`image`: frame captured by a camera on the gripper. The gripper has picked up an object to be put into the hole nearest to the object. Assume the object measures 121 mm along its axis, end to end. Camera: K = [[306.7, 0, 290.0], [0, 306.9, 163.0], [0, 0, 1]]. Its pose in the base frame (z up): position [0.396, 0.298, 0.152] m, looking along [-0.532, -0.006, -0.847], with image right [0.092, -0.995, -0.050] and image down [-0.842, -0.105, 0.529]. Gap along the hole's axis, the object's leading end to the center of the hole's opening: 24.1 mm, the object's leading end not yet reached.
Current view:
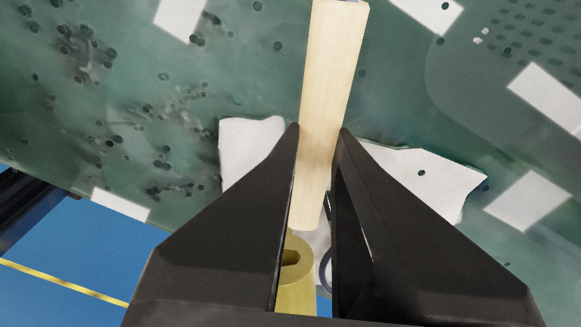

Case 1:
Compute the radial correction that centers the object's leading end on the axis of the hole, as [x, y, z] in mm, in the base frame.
[-2.0, 12.1, -1.6]
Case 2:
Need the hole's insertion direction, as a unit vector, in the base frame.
[-0.99, -0.16, 0.00]
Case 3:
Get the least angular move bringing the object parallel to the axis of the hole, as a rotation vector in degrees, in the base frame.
[-2, 12, 9]
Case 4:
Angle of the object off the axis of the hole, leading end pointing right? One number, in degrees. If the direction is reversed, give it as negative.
-8
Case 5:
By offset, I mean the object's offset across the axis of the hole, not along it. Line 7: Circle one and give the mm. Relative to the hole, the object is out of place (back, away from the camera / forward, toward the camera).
Forward, toward the camera, 3.1 mm
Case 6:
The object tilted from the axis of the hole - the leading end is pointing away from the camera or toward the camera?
away
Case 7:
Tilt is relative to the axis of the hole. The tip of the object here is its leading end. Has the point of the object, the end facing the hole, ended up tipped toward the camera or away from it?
Away from it
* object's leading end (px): (301, 226)
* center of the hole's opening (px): (281, 257)
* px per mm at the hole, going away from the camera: 1.4
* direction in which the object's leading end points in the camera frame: [-0.08, 0.72, 0.69]
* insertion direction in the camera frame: [0.07, 0.85, 0.53]
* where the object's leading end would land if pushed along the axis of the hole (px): (303, 259)
